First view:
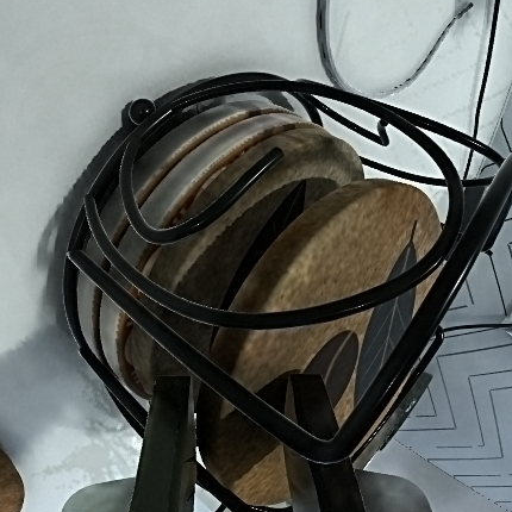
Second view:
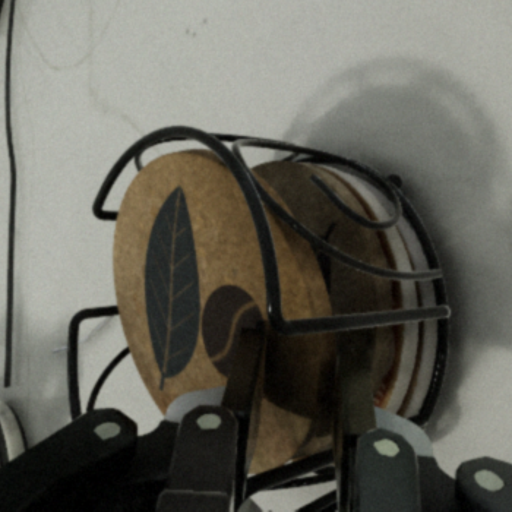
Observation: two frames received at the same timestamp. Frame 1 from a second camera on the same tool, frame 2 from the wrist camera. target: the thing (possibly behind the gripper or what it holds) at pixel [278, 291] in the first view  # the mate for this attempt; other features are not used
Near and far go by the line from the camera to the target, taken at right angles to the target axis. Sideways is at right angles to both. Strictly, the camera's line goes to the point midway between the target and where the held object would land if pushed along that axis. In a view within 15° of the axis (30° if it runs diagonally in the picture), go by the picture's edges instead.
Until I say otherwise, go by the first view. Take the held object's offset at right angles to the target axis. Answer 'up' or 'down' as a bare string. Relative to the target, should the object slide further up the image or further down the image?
up
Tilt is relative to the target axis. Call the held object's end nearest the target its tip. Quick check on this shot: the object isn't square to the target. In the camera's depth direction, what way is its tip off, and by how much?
Away from the camera, 16°
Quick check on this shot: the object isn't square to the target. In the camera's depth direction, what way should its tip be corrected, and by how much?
Toward the camera, 16°
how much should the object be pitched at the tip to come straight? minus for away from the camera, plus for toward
+16°
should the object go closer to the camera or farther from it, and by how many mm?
farther from the camera, 1.3 mm
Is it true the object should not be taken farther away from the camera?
No
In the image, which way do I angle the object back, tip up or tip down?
Tip up
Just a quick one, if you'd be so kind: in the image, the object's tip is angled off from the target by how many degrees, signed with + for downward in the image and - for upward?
+5°
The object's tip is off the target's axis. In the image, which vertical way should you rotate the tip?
Up
